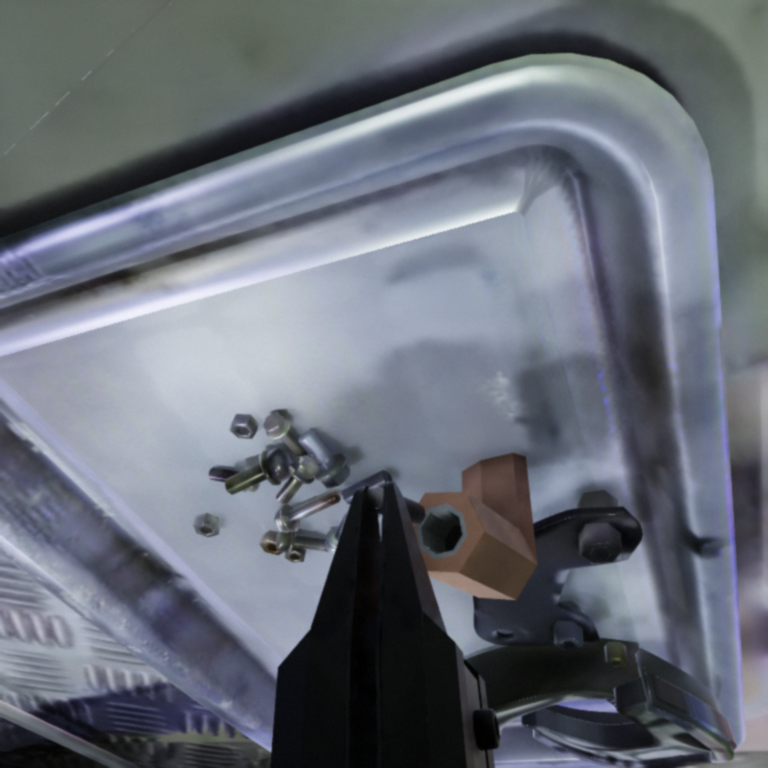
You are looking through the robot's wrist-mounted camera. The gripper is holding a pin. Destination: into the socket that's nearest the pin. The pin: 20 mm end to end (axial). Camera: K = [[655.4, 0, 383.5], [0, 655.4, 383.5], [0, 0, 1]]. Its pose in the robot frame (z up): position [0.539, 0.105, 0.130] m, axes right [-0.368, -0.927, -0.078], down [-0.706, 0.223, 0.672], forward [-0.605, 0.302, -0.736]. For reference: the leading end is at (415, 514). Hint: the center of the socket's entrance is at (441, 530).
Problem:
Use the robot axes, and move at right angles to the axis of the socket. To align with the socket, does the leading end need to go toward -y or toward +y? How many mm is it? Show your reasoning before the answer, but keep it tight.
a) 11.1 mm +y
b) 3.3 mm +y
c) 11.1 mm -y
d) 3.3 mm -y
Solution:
Move toward the bottom of the picture ≈ 0.4 mm, along [-0.34, 0.60, 0.73]
Move further from the camera ≈ -4.5 mm, along [0.10, 0.79, -0.61]
y: 0.4 × 0.6 + -4.5 × 0.79 = -3.3 mm
=> d
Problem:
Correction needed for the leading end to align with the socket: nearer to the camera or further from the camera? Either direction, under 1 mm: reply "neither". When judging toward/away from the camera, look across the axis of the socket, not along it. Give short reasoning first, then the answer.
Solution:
Leading end at (415, 514), socket at (441, 530)
Gap along the axis ≈ 4.9 mm
Pushed straight in, it lands at (426, 519)
Its miss has a component of 18.6 px further from the camera
Scale that way ≈ 4.1 px/mm
Offset = 18.6 / 4.1 = 4.5 mm
=> Nearer
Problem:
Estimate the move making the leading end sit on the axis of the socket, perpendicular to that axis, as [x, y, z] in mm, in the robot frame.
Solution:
[-0.6, -3.3, 3.1]
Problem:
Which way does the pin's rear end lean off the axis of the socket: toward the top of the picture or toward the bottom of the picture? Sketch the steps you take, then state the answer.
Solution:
Leading end at (415, 514)
10 mm back along its center line: (396, 506)
If it were straight, that would be at (392, 501)
The difference has a component of 3.3 px toward the bottom of the picture
At about 5.08 px/mm, that's 3.3 / 5.08 = 0.6 mm
Its rear end leans asin(0.6 / 10) = 3° that way, so its leading end points toward the top of the picture
=> Down
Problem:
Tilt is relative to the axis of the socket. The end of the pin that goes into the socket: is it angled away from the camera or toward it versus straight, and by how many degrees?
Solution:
Away from the camera, 7°
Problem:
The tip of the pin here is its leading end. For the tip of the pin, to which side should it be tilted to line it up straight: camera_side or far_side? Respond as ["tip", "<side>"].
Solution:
["tip", "camera_side"]
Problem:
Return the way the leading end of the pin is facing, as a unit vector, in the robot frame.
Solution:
[-0.89, -0.07, -0.45]
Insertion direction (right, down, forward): [0.49, 0.41, 0.77]
